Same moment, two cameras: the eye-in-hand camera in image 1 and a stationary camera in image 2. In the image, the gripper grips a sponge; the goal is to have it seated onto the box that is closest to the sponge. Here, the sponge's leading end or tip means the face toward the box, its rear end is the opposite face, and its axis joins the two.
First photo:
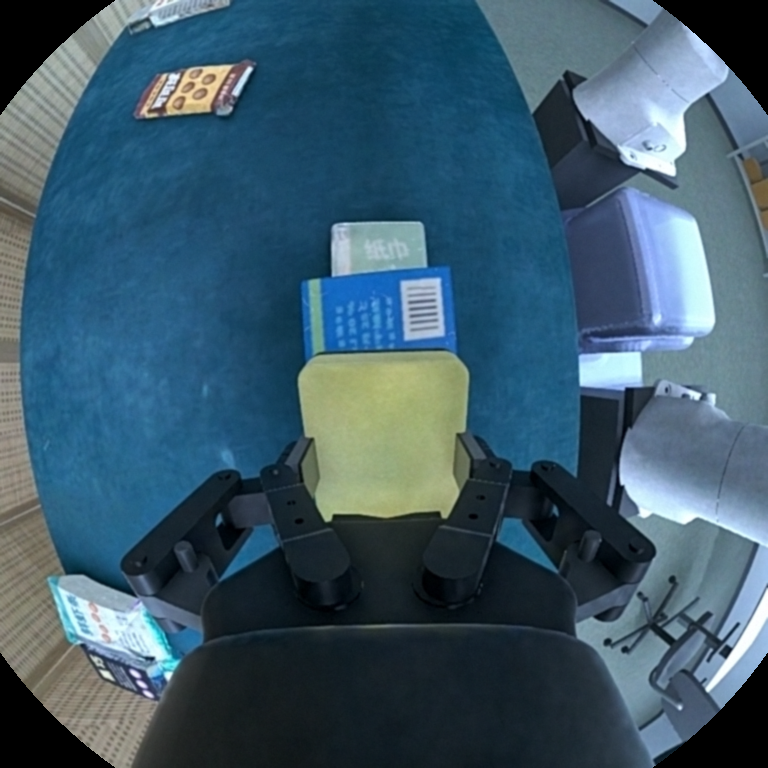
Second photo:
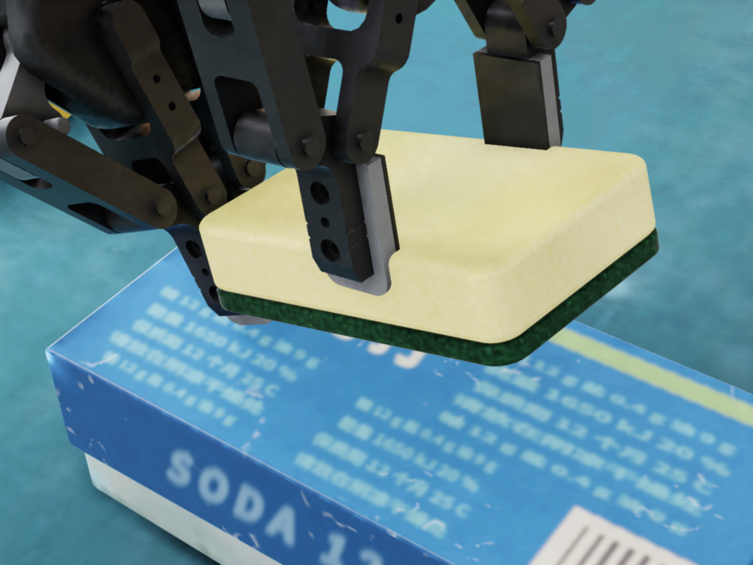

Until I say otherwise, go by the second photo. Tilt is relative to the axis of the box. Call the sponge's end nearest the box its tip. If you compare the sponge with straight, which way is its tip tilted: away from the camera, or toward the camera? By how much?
Toward the camera, 14 degrees
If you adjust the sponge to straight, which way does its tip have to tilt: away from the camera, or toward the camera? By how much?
Away from the camera, 14 degrees
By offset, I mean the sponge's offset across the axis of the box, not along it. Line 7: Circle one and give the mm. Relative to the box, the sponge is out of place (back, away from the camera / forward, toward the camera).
Back, away from the camera, 5 mm
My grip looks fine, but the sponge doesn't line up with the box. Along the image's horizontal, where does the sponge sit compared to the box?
To the right of it.
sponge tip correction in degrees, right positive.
-8
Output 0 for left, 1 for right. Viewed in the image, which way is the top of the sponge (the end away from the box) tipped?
0
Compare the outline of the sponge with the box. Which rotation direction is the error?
Clockwise
